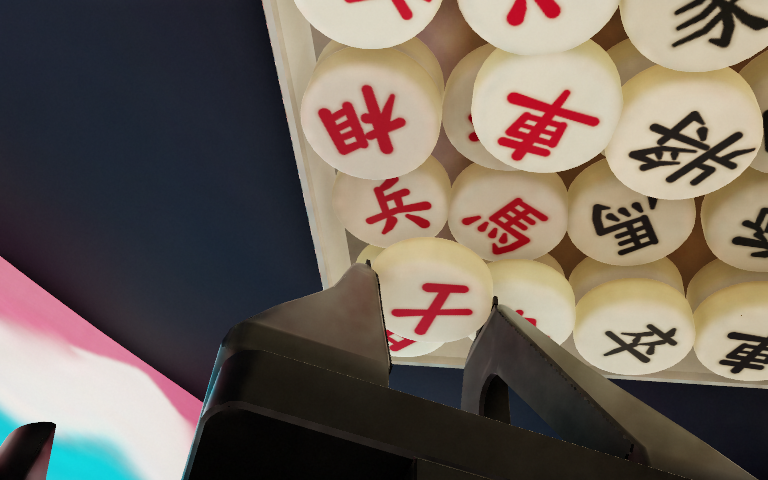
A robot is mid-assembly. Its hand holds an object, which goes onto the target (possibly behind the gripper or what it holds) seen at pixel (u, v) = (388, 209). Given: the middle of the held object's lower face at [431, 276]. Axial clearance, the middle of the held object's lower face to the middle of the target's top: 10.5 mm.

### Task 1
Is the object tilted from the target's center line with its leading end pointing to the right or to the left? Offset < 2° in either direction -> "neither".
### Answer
neither

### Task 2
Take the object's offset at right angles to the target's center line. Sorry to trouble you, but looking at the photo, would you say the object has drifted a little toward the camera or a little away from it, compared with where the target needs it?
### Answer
away

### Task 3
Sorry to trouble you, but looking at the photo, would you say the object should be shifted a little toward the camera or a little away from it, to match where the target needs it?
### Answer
toward

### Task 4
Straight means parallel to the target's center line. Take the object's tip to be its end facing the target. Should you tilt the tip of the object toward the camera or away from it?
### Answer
away

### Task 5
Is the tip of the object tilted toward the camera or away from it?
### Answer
toward
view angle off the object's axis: 48°
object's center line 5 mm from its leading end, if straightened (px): [429, 292]
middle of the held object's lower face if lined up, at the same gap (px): [381, 242]
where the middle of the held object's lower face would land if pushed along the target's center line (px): [436, 242]
